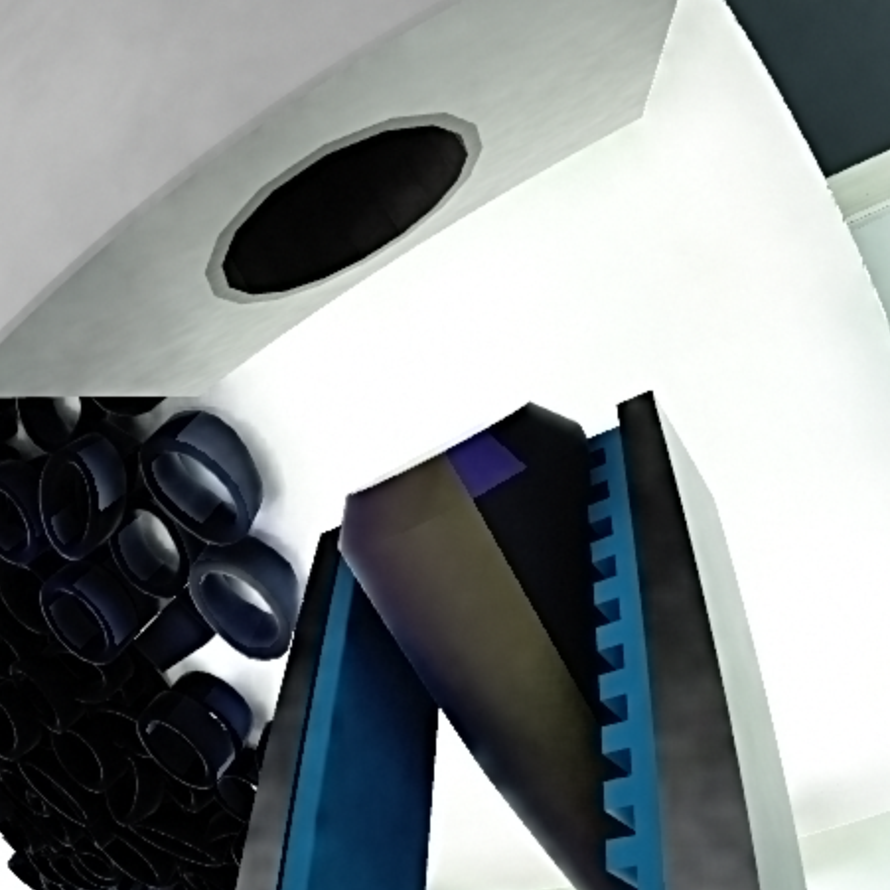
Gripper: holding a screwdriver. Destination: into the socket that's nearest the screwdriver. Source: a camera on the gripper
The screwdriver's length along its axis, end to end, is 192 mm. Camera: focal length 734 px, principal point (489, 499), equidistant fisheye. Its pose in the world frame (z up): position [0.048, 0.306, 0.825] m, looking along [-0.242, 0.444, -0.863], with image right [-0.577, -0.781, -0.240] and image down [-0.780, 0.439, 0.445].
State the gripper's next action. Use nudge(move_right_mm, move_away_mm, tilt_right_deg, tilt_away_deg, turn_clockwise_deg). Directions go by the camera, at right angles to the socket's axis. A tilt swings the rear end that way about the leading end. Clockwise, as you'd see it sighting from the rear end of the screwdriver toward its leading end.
nudge(4.4, 3.9, 2, -5, 0)
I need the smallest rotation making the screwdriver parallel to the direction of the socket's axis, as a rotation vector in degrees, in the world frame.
[1, 3, 4]
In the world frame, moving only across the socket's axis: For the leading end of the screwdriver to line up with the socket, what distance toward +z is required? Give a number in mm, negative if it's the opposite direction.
-5.3
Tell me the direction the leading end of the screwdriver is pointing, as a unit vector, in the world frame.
[0.99, -0.08, -0.14]
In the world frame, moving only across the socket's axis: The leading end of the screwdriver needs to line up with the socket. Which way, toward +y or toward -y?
-y
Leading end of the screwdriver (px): (434, 444)
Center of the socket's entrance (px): (348, 216)
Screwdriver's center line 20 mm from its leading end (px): (534, 622)
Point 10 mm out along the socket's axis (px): (396, 294)
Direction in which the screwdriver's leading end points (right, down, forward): [-0.48, -0.87, -0.15]
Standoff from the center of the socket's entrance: 25.1 mm
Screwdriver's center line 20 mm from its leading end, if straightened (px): (543, 622)
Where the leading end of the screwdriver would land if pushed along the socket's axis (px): (304, 227)
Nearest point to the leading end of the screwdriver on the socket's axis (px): (474, 421)
